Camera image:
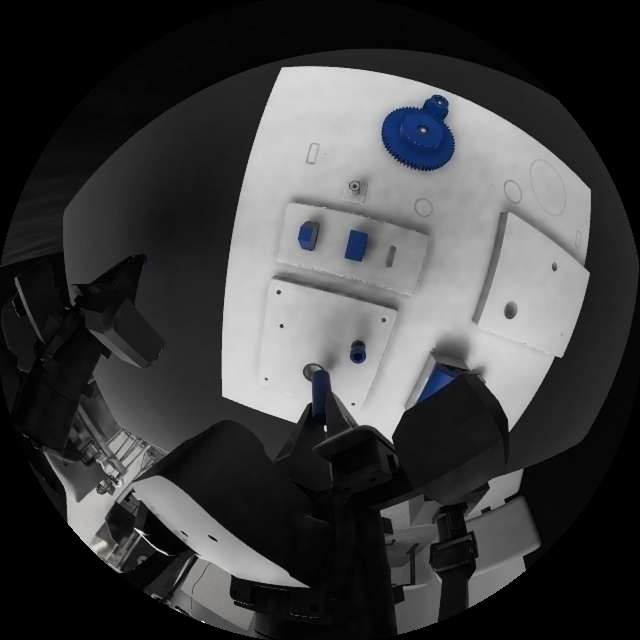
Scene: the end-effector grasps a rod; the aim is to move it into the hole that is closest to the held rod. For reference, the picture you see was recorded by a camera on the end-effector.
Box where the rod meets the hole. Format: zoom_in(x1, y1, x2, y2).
zoom_in(270, 330, 370, 430)
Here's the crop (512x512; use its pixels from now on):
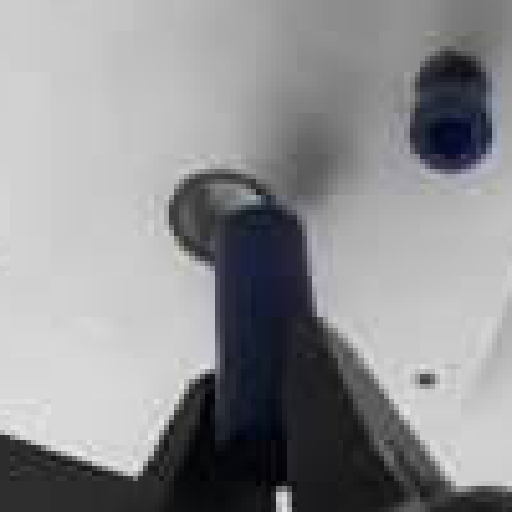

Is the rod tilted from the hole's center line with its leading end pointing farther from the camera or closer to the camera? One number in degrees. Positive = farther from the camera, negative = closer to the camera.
-4

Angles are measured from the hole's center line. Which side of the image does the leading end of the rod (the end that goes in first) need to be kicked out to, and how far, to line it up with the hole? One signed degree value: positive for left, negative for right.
-14°

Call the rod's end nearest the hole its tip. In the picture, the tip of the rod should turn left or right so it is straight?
right

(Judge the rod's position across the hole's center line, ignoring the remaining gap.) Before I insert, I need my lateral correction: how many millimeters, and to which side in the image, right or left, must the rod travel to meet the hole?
6.7 mm, left

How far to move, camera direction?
5.4 mm away from the camera.

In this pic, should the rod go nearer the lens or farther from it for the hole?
Farther
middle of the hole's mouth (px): (224, 221)
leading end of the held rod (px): (259, 238)
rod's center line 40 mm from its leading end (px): (273, 410)
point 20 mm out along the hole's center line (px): (201, 283)
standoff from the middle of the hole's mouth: 9.4 mm
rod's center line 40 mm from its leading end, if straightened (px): (213, 383)
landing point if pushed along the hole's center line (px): (268, 210)
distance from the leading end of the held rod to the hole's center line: 8.6 mm
